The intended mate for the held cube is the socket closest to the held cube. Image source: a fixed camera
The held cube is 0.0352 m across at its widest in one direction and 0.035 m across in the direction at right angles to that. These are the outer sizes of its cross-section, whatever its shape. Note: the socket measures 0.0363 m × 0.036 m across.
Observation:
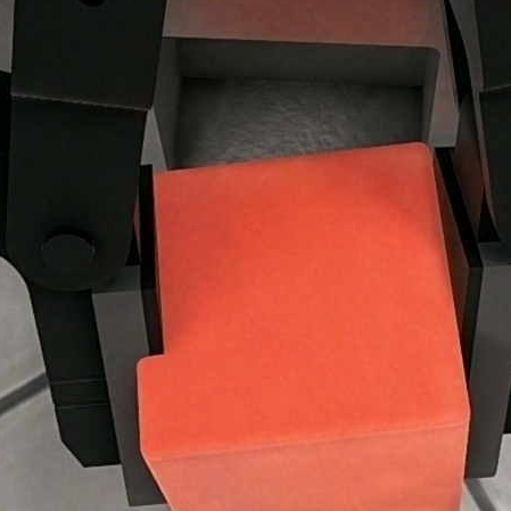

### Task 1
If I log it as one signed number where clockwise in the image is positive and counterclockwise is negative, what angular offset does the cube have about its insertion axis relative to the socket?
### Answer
-3°
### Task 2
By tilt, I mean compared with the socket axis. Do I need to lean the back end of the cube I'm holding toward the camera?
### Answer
No.
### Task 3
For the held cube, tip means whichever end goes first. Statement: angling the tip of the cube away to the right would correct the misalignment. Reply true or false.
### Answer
true
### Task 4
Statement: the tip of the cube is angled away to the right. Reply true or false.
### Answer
false
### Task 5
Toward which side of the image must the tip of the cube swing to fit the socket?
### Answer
Right
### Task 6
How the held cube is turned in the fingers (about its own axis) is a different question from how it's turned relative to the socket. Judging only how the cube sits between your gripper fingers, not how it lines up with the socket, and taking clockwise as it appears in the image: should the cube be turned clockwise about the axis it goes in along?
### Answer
Yes
